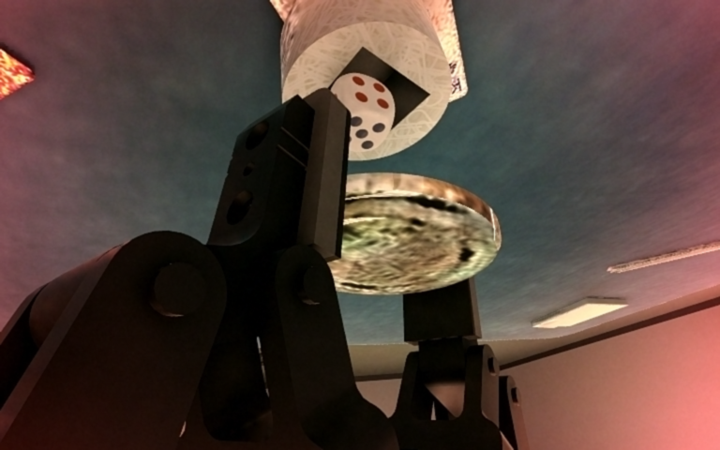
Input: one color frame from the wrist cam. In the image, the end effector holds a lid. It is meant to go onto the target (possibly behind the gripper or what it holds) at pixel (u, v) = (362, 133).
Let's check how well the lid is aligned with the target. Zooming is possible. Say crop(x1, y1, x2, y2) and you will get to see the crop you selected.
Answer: crop(190, 10, 600, 420)
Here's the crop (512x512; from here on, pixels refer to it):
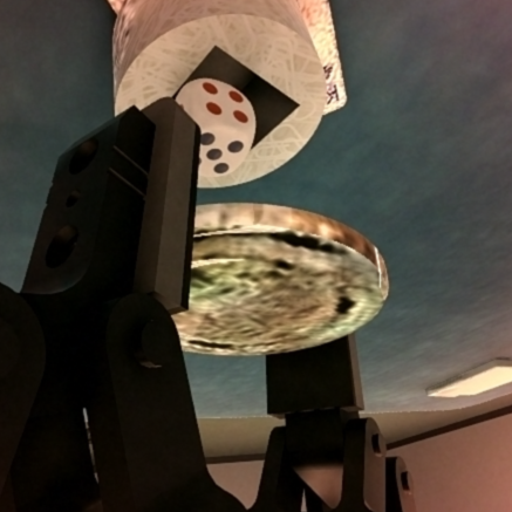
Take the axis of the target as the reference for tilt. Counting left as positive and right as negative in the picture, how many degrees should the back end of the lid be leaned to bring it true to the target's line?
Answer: -9°
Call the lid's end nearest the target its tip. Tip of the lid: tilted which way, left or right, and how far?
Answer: 9° to the right
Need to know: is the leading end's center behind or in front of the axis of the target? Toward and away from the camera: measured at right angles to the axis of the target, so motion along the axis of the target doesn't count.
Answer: Behind
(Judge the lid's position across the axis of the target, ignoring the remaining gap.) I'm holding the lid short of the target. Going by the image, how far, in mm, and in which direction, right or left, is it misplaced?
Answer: 0.8 mm, left
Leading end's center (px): (235, 291)
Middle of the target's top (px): (214, 154)
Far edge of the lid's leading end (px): (245, 342)
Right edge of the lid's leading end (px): (383, 286)
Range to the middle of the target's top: 11.4 cm
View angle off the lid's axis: 63°
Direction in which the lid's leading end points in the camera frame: [0.03, -0.87, 0.50]
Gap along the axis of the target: 36.0 mm
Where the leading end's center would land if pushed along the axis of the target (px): (213, 165)
